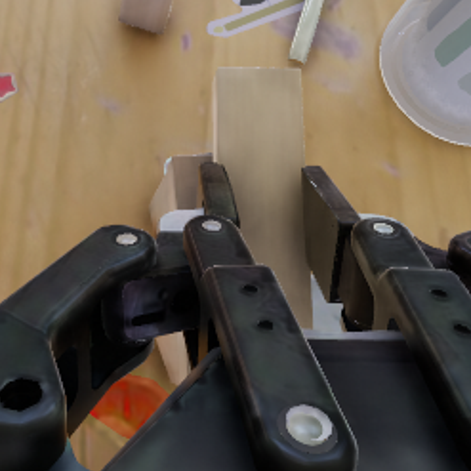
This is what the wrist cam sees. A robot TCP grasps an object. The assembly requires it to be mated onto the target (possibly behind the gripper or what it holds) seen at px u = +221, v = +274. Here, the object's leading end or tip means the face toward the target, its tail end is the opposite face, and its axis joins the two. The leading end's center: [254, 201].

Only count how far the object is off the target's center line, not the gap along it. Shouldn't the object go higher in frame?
No

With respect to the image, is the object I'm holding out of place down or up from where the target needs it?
up

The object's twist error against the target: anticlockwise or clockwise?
The twist error is clockwise.

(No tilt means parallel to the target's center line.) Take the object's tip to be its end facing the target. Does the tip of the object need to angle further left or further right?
Further left

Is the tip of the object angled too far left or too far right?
Too far right

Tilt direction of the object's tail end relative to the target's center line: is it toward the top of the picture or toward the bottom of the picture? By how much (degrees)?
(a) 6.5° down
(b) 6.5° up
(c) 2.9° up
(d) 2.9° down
a

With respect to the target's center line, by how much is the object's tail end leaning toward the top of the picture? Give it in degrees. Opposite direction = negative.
-6.5
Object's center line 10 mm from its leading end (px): [259, 197]
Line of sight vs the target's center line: 14.7°

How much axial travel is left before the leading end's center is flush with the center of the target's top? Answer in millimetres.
Can't tell exactly from nearly end-on: probably 0 to 12 mm. A look from the side would help.
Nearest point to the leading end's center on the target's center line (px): [227, 271]
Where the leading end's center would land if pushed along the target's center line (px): [247, 206]
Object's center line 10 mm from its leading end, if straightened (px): [264, 193]
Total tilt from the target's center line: 9.8°
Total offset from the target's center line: 22.8 mm
